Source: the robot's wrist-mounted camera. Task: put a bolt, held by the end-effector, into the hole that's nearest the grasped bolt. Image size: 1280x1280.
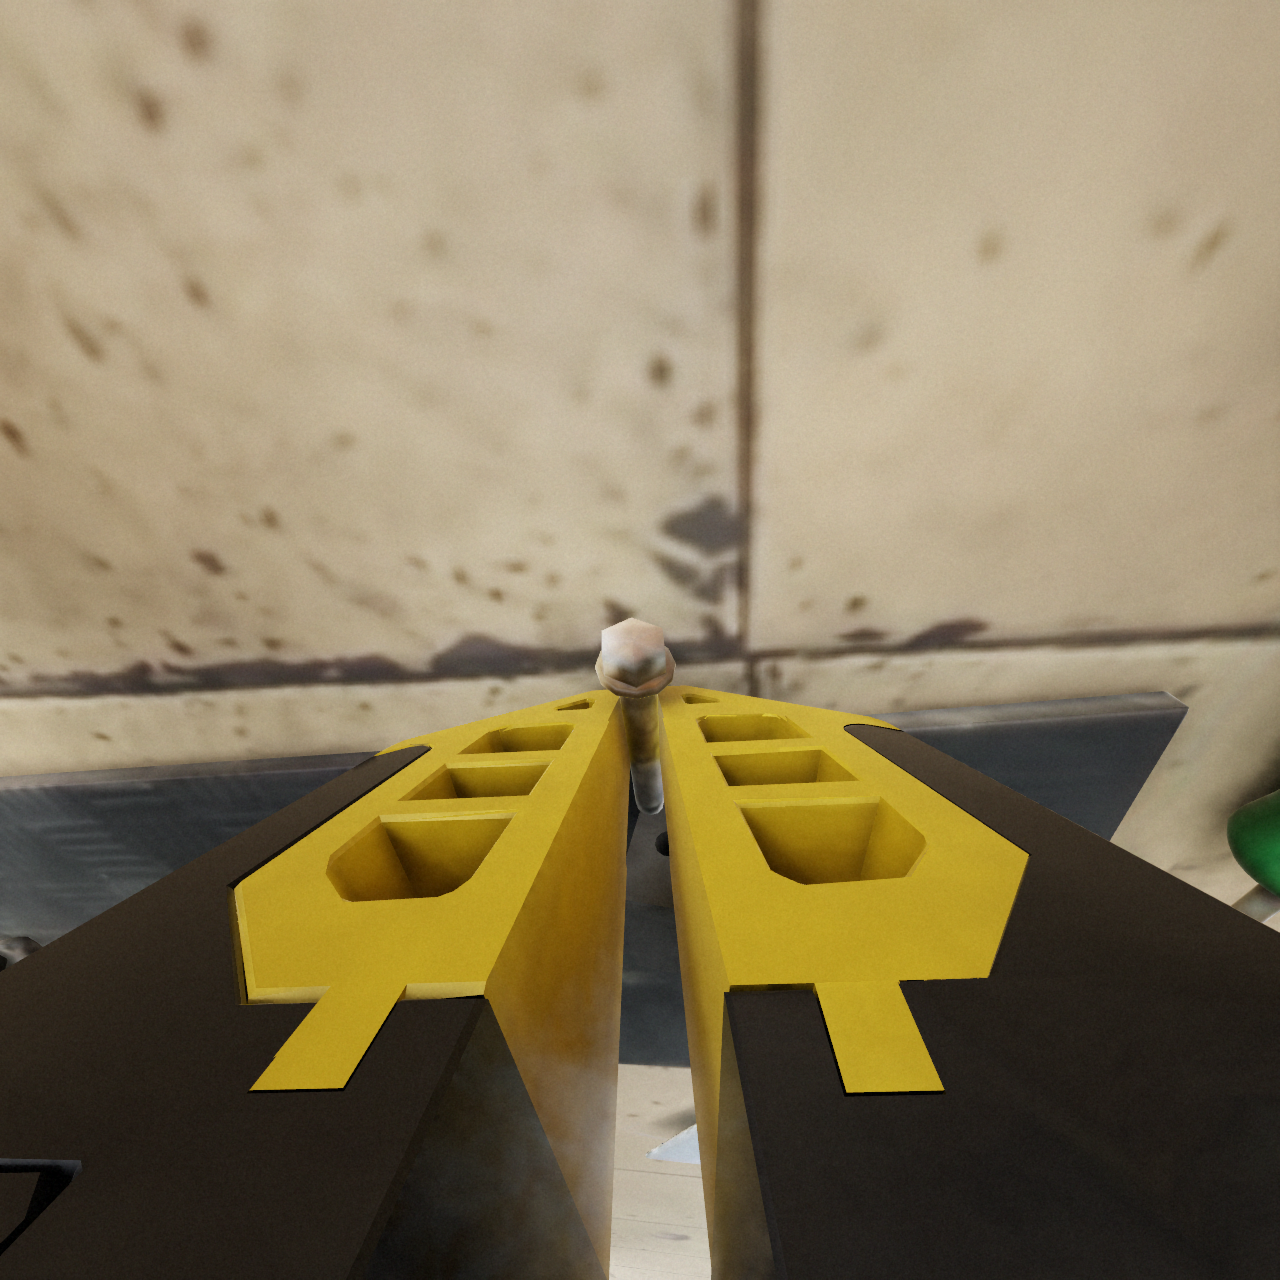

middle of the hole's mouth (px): (669, 843)
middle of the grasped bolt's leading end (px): (649, 801)
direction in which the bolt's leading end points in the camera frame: [0.06, 0.68, 0.73]
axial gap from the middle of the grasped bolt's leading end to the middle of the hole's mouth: 11.7 mm
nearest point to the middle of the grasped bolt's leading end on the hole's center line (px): (662, 810)
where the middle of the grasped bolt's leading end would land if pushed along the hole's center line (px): (657, 834)
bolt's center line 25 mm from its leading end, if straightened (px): (629, 717)
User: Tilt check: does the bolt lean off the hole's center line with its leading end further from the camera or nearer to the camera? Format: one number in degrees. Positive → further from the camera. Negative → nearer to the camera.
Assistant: 16
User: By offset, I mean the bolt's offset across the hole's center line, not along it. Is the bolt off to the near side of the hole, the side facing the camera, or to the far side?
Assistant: far
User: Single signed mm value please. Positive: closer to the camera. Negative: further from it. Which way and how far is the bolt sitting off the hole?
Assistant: -3.0
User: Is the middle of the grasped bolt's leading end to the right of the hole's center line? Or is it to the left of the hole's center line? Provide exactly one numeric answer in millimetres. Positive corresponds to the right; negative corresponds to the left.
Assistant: -2.3
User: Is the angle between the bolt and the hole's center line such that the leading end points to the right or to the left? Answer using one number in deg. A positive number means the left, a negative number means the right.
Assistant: 3
